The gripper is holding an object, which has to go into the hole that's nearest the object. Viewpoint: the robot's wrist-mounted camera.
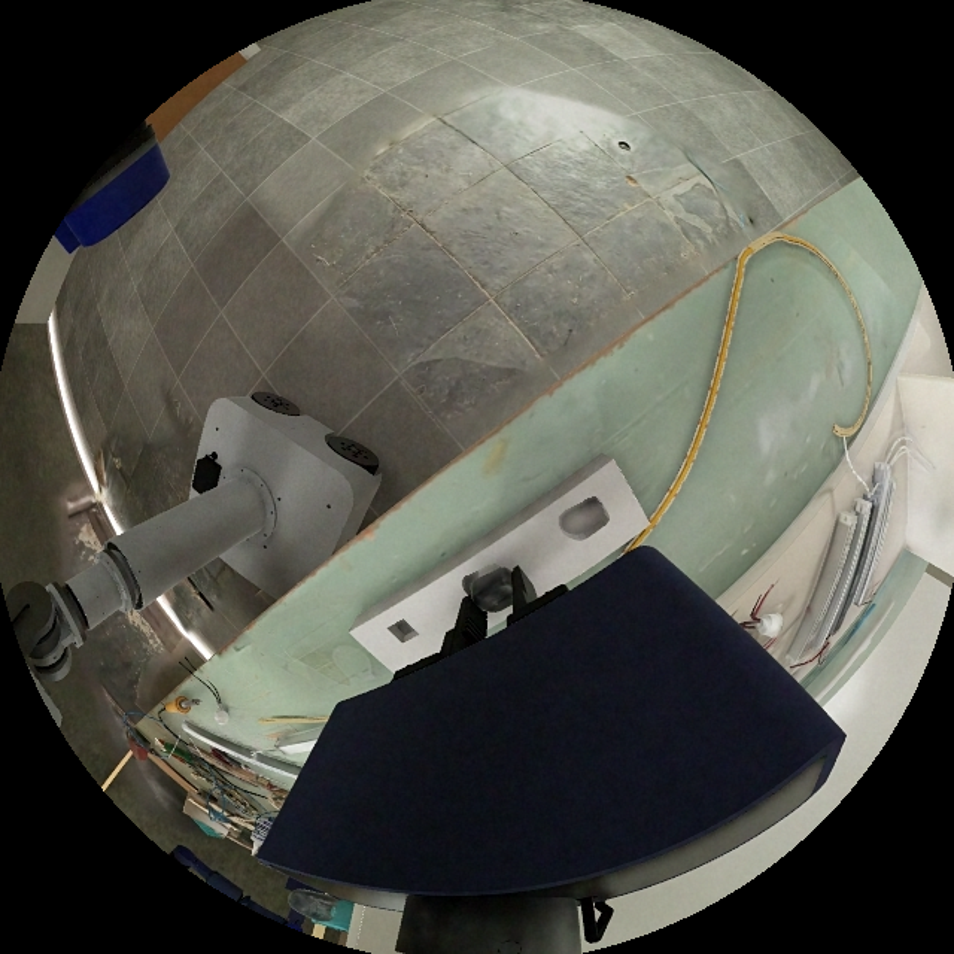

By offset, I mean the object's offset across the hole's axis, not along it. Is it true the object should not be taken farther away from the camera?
No
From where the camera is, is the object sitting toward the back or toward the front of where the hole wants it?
front
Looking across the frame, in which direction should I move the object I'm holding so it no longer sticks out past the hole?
To the left.
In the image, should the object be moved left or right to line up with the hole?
Left
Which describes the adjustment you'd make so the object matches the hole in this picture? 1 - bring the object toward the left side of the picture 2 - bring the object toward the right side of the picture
1
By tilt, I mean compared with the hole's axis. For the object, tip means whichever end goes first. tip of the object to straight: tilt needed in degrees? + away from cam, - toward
+6°
